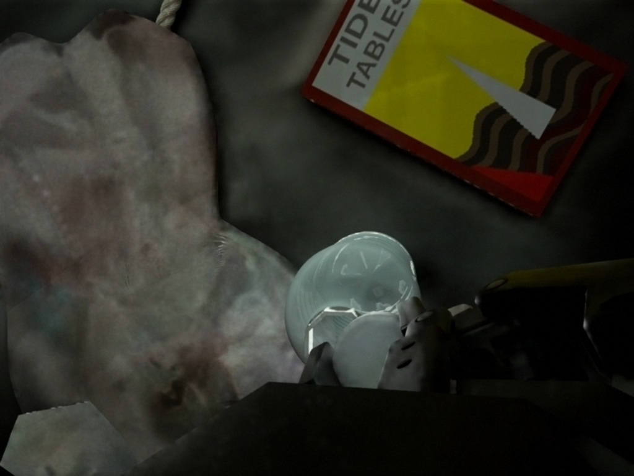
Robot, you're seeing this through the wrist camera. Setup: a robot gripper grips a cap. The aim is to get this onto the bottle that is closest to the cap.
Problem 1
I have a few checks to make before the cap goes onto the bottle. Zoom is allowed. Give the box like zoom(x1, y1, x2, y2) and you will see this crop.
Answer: zoom(270, 240, 500, 470)
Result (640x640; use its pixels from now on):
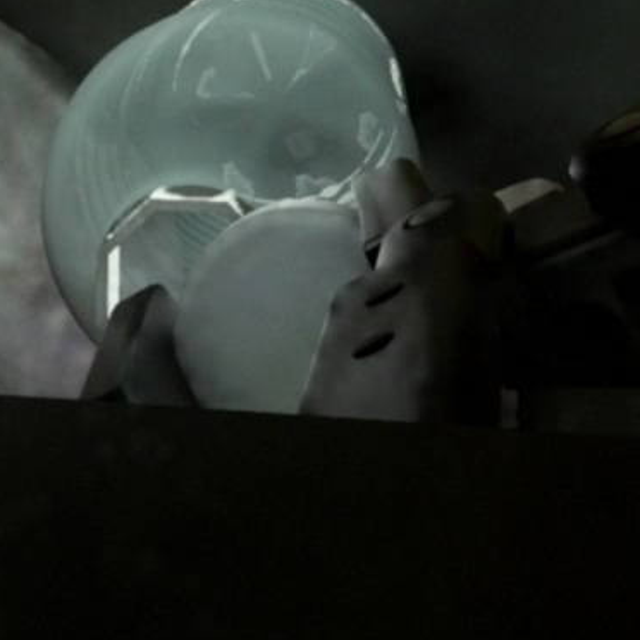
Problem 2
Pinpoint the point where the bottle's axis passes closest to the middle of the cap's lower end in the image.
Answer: (184, 300)
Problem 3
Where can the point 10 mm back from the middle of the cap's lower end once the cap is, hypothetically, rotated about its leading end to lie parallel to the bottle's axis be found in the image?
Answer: (306, 346)
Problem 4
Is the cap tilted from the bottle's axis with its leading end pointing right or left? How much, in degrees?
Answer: right, 4°
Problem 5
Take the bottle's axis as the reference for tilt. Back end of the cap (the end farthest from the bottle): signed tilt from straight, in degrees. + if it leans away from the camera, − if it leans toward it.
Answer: -5°
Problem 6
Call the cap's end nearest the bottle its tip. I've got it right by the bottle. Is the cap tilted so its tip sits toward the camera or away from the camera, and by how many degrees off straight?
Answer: Tip away from the camera, 5°
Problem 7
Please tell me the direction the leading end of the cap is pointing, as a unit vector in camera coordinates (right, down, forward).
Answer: [0.20, 0.05, 0.98]
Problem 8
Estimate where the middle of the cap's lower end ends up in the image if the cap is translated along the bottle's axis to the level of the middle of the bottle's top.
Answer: (310, 313)
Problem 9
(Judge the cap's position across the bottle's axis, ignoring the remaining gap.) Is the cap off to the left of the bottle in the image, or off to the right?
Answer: It's off to the right.
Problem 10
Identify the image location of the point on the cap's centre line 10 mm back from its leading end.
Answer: (301, 337)
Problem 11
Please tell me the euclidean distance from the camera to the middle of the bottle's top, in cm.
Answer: 18.5 cm
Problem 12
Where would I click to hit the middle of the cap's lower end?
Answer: (309, 322)
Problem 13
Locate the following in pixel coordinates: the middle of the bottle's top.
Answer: (188, 291)
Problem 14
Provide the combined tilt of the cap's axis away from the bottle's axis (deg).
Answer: 7°
